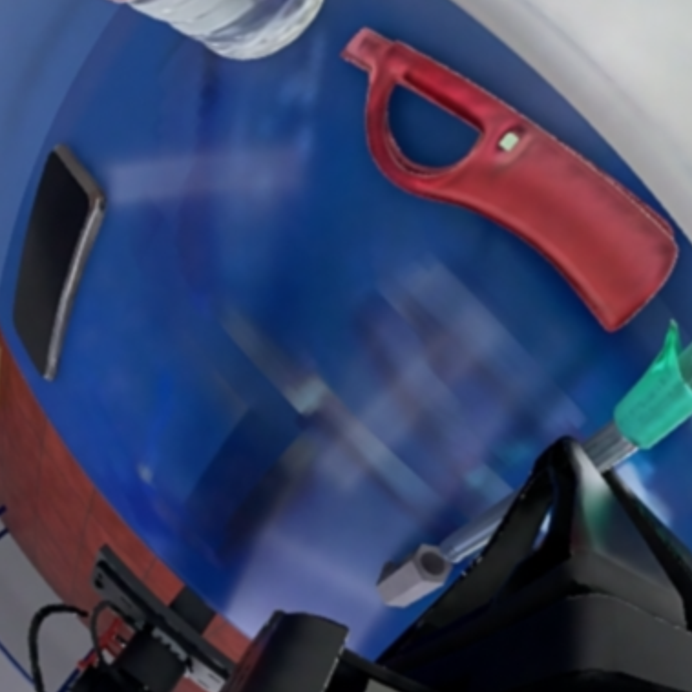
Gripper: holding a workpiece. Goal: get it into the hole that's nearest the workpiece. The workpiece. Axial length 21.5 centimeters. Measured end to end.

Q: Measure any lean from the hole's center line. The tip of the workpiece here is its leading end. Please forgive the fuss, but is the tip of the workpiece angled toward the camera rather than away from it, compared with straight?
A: No
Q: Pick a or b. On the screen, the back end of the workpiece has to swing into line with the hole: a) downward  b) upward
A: b
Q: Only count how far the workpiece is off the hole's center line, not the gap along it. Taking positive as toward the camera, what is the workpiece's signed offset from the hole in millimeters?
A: +4.6 mm
